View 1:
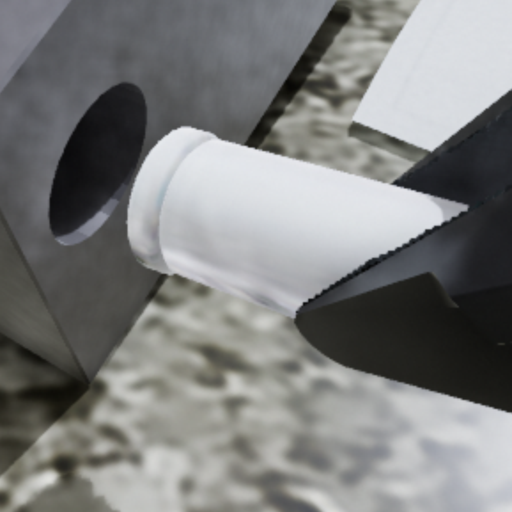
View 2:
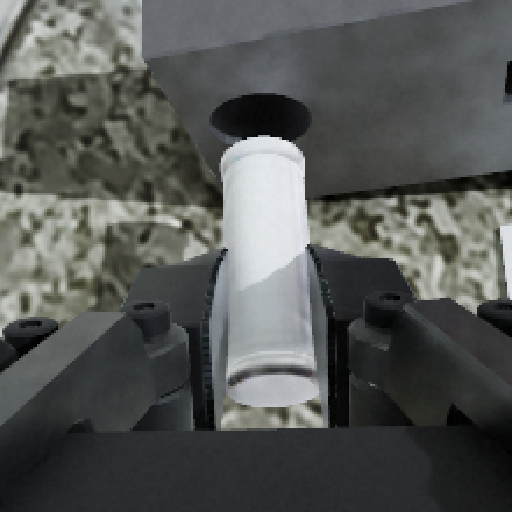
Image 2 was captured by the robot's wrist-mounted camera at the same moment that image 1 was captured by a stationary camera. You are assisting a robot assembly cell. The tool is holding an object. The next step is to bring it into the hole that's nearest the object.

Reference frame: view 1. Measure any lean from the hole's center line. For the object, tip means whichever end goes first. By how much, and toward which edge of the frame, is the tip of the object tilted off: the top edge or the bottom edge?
6° toward the bottom edge
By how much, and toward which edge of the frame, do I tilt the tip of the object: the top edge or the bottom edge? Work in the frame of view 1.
6° toward the top edge
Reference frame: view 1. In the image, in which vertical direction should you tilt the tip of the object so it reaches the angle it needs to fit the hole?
Up
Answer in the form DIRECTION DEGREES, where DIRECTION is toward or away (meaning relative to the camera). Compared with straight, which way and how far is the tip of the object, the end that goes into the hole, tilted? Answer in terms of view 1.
away 8
